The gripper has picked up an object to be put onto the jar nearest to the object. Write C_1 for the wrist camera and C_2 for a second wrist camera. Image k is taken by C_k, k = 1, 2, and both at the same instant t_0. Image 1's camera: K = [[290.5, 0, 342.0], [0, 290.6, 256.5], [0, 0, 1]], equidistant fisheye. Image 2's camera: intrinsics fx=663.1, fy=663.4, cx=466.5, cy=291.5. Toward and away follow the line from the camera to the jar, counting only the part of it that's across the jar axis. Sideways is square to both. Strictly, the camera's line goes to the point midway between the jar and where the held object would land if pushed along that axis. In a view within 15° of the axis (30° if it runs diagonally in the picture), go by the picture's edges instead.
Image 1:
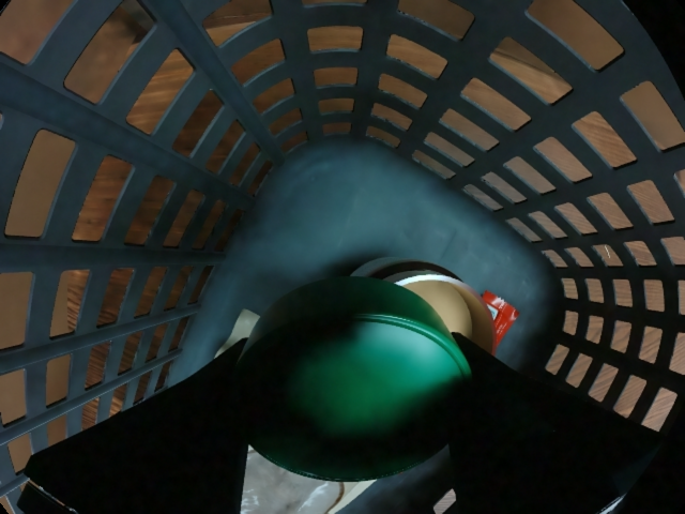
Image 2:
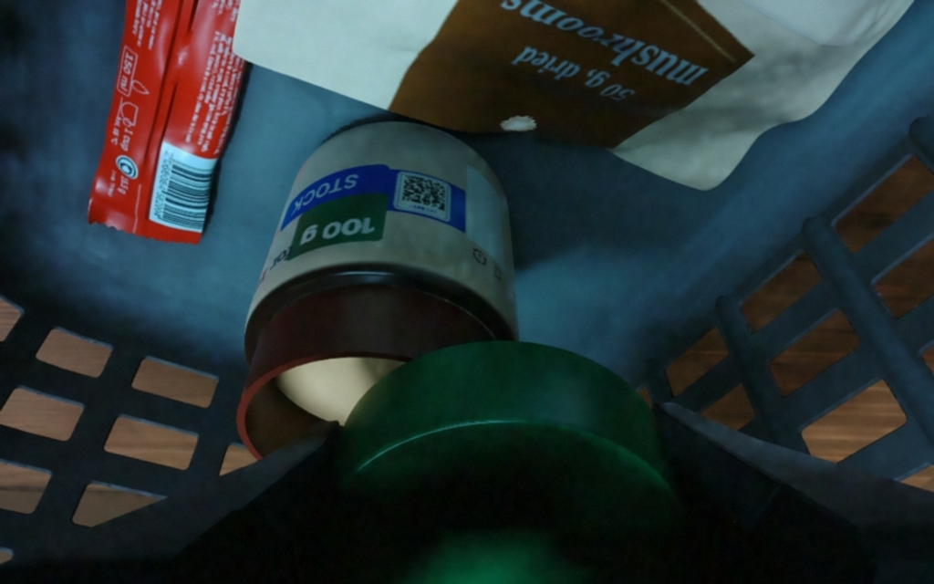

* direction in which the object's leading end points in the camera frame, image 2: [0.02, -0.52, 0.86]
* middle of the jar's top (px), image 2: (373, 437)
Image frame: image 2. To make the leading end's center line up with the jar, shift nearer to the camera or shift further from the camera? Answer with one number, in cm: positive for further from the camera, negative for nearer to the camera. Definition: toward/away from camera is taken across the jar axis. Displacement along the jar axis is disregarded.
+0.49
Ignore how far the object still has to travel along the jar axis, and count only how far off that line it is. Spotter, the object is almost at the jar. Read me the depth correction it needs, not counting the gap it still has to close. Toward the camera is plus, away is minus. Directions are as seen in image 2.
-4.9 mm
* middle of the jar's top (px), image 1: (425, 355)
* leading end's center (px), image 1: (349, 375)
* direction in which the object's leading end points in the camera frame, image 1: [-0.01, -0.27, 0.96]
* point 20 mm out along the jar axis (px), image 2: (362, 524)
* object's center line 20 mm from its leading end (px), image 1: (352, 421)
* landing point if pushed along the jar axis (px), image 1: (348, 362)
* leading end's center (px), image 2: (500, 473)
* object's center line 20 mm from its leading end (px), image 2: (502, 556)
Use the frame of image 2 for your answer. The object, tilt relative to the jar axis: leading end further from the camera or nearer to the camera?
further
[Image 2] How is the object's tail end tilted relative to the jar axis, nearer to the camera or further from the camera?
nearer
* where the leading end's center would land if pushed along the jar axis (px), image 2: (498, 430)
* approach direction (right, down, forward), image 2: [0.01, -0.70, 0.71]
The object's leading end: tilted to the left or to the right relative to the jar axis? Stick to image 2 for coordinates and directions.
right
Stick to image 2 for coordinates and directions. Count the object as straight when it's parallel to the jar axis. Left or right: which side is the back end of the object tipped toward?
Left
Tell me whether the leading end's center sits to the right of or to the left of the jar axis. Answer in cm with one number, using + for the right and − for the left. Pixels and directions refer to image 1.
-2.61
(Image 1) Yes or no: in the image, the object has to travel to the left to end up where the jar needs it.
No
